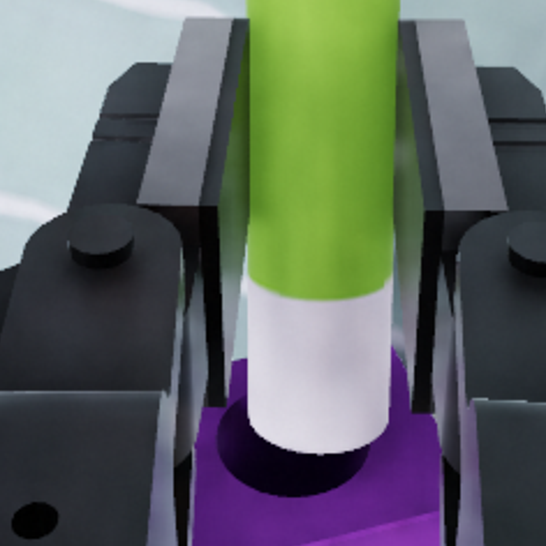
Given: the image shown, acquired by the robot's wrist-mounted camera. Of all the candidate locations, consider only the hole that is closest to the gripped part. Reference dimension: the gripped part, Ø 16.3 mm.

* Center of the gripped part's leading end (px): (318, 420)
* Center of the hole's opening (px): (293, 437)
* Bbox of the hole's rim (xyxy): [216, 383, 370, 496]
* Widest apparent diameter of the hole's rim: 154 px
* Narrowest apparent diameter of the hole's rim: 114 px
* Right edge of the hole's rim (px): (370, 438)
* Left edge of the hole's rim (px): (215, 435)
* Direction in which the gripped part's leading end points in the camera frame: [0.01, 0.96, 0.28]
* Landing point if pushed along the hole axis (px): (318, 440)
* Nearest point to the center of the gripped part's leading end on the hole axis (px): (293, 416)
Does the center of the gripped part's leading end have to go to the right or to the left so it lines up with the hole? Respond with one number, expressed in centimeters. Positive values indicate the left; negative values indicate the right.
0.30
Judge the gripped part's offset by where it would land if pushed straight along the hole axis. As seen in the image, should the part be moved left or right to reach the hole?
Left
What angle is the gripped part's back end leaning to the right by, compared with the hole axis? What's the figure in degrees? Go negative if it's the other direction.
0
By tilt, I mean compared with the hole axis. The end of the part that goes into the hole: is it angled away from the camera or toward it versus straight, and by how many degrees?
Toward the camera, 16°
